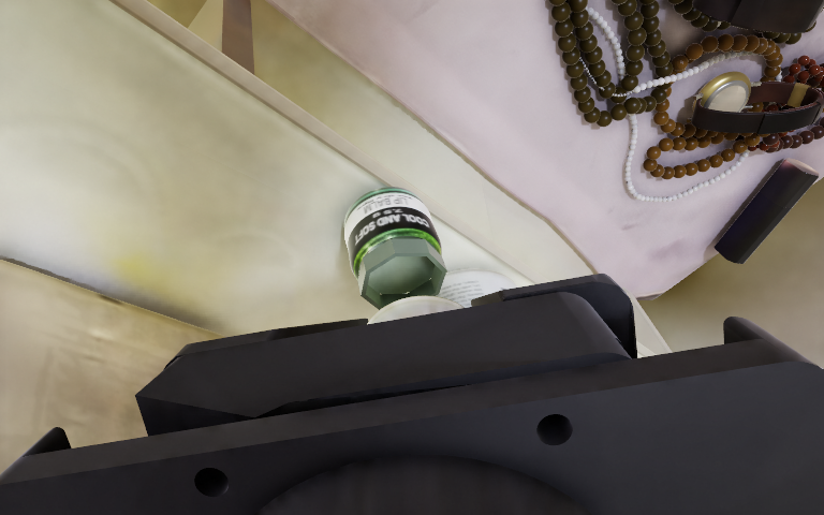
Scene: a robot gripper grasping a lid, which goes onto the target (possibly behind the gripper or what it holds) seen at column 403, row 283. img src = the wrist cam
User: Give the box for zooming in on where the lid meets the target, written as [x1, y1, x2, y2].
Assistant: [270, 220, 490, 440]
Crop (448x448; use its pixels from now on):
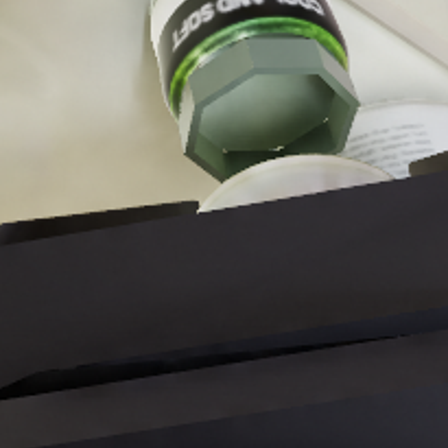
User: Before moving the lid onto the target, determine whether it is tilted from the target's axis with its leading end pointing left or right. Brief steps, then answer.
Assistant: Leading end at (306, 240)
10 mm back along its center line: (312, 297)
If it were straight, that would be at (324, 301)
The difference has a component of 10.2 px left
At about 7.64 px/mm, that's 10.2 / 7.64 = 1.3 mm
Its tail end leans asin(1.3 / 10) = 7° that way, so its leading end points right
Answer: Right
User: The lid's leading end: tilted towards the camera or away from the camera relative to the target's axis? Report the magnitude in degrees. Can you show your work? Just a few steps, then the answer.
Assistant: If it were straight, the lid would be seen about 55° from end-on
It's seen about 47° from end-on
Its tail end leans 55 - 47 = 8° towards the camera, so its leading end points away from the camera
Answer: Away, 8°
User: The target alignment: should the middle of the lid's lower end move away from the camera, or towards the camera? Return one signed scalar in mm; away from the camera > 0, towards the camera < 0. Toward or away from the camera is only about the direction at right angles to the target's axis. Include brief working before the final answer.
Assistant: Leading end at (306, 240), target at (272, 128)
Gap along the axis ≈ 21.6 mm
Pushed straight on, it lands at (273, 127)
Its miss has a component of 1.1 px towards the camera
Scale that way ≈ 4.38 px/mm
Offset = 1.1 / 4.38 = 0.3 mm
Answer: 0.3
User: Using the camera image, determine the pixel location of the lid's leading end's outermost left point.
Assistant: (191, 262)
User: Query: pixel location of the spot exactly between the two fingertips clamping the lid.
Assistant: (311, 226)
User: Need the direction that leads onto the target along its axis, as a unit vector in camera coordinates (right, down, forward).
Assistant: [-0.22, -0.69, 0.69]
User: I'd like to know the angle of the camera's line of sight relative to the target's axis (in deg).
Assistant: 49°
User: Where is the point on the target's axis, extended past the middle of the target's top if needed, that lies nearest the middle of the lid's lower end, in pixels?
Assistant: (304, 242)
